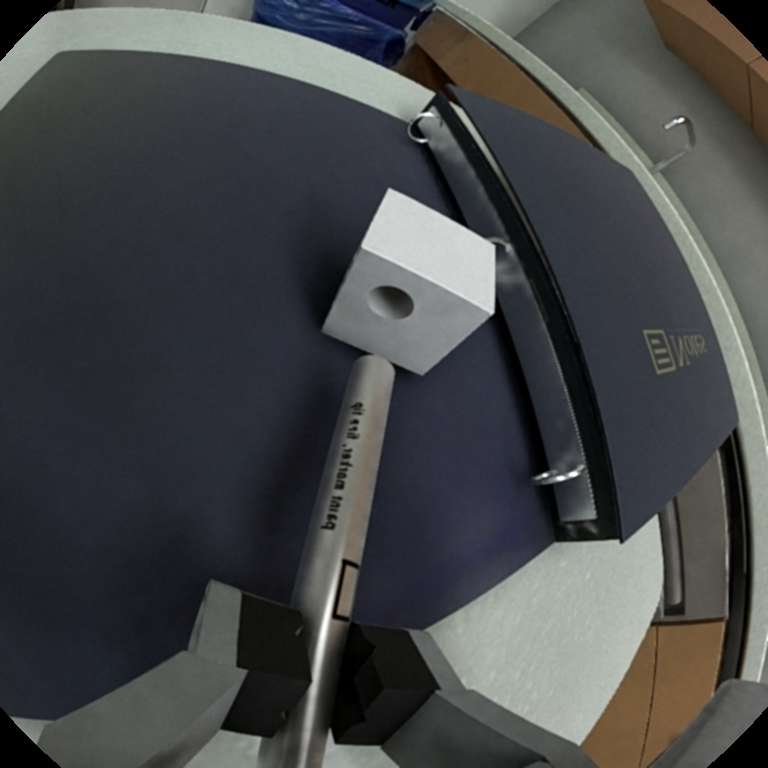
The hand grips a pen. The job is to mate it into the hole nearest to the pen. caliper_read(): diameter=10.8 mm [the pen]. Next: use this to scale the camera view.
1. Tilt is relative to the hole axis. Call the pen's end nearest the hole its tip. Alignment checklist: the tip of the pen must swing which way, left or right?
right
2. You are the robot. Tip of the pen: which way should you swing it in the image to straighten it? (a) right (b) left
a
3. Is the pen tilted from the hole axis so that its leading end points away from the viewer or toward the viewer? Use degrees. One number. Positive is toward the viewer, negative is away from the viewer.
-12
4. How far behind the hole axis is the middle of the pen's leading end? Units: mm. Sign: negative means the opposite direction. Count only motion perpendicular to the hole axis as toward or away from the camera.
+7.5
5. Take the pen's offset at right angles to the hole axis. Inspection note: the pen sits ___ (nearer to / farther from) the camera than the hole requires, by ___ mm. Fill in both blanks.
Farther from, 7.5 mm
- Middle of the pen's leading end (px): (374, 368)
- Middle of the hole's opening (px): (390, 303)
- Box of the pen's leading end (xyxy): [353, 352, 395, 382]
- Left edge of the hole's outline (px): (367, 296)
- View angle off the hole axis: 47 degrees
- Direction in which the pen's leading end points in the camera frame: [0.14, -0.73, 0.66]
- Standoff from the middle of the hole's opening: 16.2 mm
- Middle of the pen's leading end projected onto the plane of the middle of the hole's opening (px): (387, 321)
